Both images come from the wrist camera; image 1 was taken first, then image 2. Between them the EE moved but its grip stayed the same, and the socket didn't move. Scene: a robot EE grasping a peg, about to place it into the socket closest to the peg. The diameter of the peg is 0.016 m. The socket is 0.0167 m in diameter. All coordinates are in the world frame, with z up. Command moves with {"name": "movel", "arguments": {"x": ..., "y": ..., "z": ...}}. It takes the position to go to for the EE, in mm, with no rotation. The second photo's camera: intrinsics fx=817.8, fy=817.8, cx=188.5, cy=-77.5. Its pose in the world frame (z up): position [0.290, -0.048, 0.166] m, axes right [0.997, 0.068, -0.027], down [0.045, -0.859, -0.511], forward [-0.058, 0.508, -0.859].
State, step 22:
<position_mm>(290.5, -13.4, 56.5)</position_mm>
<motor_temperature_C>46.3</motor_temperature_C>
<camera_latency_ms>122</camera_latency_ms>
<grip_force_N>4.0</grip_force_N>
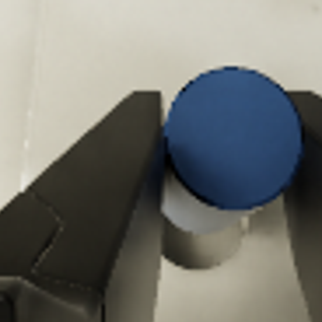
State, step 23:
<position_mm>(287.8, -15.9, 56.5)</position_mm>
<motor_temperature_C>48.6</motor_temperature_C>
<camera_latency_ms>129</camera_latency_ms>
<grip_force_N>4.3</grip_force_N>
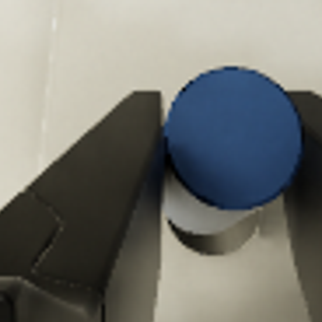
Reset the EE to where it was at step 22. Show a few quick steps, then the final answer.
Now at (287.8, -15.9, 56.5)
Move by (2.7, 2.5, 0.0)
x: 287.8 + 2.7 = 290.5
y: -15.9 + 2.5 = -13.4
z: 56.5 + 0.0 = 56.5
Final answer: {"name": "movel", "arguments": {"x": 290.5, "y": -13.4, "z": 56.5}}
